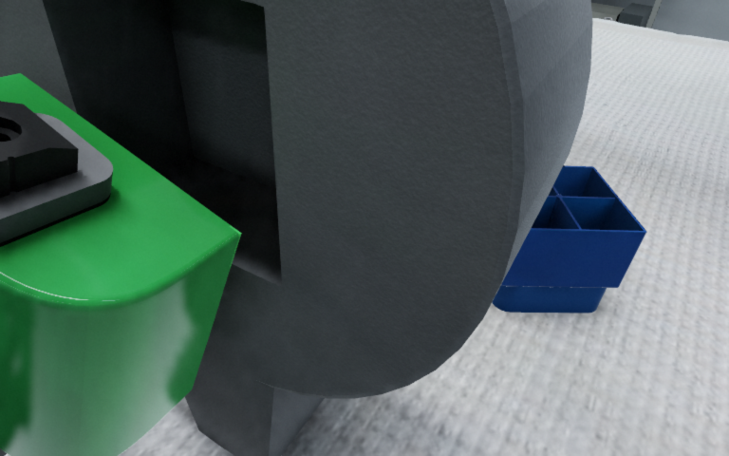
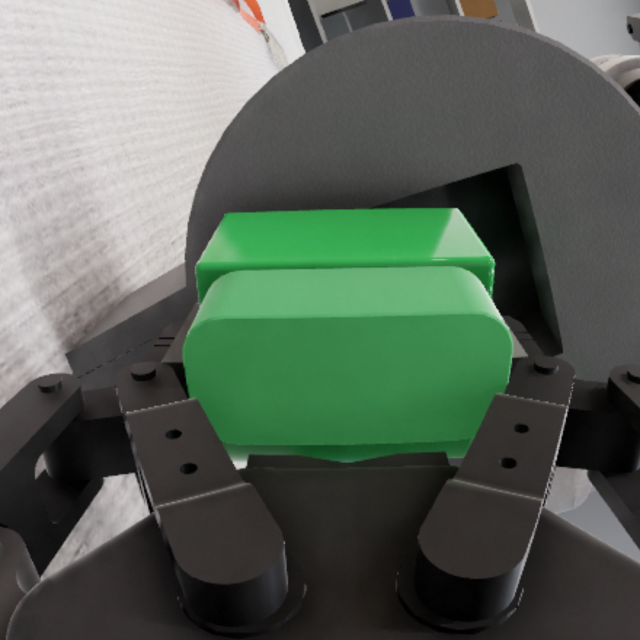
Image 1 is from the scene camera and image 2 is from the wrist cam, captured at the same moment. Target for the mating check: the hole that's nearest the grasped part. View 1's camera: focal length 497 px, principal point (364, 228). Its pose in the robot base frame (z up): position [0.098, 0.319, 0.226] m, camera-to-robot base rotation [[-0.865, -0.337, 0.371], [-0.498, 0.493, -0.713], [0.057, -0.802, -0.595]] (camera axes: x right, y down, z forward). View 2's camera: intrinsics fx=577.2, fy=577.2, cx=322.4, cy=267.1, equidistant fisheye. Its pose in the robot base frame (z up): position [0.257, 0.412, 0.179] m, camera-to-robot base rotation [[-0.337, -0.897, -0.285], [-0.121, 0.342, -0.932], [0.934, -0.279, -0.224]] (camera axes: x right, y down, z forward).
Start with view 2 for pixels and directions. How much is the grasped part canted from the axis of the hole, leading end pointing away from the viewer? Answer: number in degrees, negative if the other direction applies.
-2

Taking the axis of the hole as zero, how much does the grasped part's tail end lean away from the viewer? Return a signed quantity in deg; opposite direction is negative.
2
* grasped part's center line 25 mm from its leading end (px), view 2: (346, 363)
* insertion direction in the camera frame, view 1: [0.50, -0.49, 0.71]
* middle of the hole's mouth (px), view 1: (163, 131)
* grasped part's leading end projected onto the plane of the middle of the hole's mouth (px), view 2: (348, 297)

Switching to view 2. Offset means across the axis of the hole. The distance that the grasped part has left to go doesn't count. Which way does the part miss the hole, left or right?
left

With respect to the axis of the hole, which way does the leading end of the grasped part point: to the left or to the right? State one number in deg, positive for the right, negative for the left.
-6

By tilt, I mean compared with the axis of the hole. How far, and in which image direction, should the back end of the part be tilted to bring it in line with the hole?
6° to the left
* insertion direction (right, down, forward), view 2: [0.12, -0.34, 0.93]

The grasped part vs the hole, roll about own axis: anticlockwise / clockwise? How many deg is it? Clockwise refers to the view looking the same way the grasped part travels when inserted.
19 deg clockwise
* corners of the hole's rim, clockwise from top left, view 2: (308, 227), (520, 161), (564, 353), (376, 405)
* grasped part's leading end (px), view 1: (114, 250)
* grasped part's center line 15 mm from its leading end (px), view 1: (58, 281)
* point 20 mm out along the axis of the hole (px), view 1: (84, 166)
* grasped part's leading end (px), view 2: (344, 317)
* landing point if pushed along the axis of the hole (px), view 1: (162, 220)
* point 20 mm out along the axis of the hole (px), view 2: (450, 322)
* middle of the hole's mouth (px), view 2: (444, 293)
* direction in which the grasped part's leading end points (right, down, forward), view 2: [0.01, -0.37, 0.93]

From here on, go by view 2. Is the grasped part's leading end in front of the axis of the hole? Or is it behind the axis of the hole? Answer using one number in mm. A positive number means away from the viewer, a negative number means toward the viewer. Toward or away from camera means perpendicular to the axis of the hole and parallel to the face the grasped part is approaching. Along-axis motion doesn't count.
1.2

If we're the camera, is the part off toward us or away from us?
away from us
